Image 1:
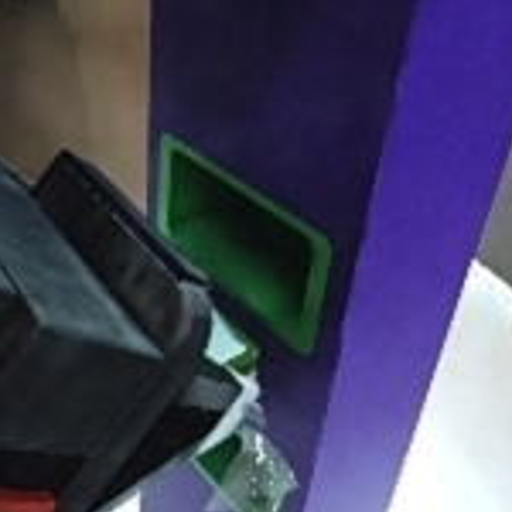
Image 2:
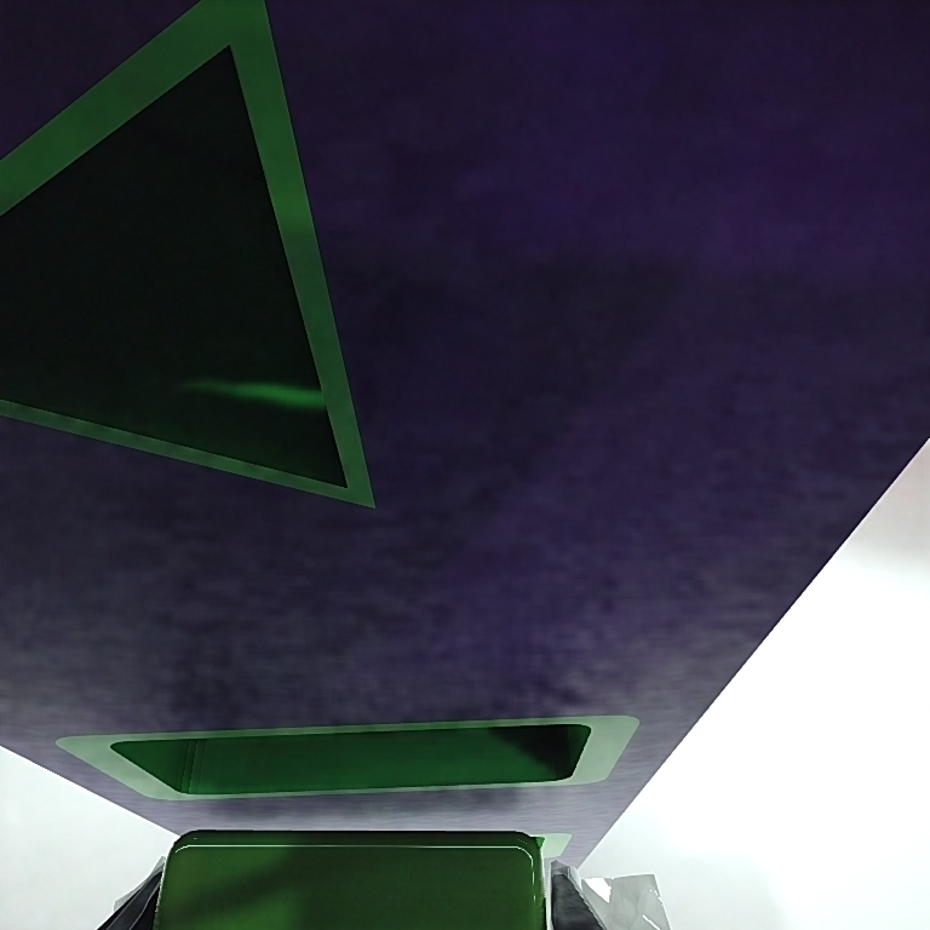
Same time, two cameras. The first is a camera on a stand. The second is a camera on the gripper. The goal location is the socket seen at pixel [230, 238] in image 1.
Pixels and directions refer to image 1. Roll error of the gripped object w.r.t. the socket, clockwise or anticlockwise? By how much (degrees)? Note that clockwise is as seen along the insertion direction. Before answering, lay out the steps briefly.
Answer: Across its leading end, its midline runs from (152, 271) to (258, 383)
Matched to the socket, that would run from (152, 275) to (259, 379)
So it's rolled about 3° clockwise
Final answer: clockwise, 3°

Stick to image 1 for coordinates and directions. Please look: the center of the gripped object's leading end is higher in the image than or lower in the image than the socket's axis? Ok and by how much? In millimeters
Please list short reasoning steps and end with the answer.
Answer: Leading end at (201, 323), socket at (230, 238)
Gap along the axis ≈ 3.8 mm
Pushed straight in, it lands at (214, 317)
Its miss has a component of 67.2 px toward the bottom of the picture
Scale that way ≈ 4.5 px/mm
Offset = 67.2 / 4.5 = 14.9 mm
Final answer: lower, 14.9 mm

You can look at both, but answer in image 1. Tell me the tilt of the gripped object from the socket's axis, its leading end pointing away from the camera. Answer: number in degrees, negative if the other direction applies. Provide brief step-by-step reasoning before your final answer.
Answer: Leading end at (201, 323)
10 mm back along its center line: (163, 339)
If it were straight, that would be at (164, 339)
The difference has a component of 0.8 px further from the camera
At about 2.03 px/mm, that's 0.8 / 2.03 = 0.4 mm
Its back end leans asin(0.4 / 10) = 2° that way, so its leading end points nearer to the camera
Final answer: -2

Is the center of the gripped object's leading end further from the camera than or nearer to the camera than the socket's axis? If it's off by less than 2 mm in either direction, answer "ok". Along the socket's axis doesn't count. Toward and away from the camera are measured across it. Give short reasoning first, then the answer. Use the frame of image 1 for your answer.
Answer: Image 1: leading end at (201, 323), socket at (230, 238)
Image 2: leading end at (363, 840), socket at (364, 764)
Let g be the gap along the axis, d the offset away from image 1's camera, and s the offset downward in image 1
s ≈ 14.9 mm
In image 1 it looks 12.9 mm out along the axis: 0.83 g + 0.56 d - 0.04 s = 12.9
In image 2 it looks 0.3 mm across the axis (right is positive): -0.62 d + 0.78 s = 0.3
Solving: g = 3.9 mm, d = 18.3 mm
Final answer: further
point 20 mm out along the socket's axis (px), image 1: (149, 267)
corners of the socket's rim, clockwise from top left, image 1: (171, 145), (315, 241), (297, 341), (167, 235)
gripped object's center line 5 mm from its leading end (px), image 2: (360, 884)
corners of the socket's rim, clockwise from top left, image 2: (100, 742), (594, 723), (569, 780), (184, 796)
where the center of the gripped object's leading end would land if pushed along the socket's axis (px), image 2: (364, 808)

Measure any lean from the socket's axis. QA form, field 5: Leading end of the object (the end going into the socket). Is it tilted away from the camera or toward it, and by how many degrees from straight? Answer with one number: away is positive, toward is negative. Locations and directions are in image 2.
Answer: -2°

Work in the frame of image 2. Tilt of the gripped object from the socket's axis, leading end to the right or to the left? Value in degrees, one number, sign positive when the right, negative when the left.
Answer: +2

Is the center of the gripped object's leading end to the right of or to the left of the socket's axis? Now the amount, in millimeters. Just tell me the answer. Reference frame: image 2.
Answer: right, 0.3 mm
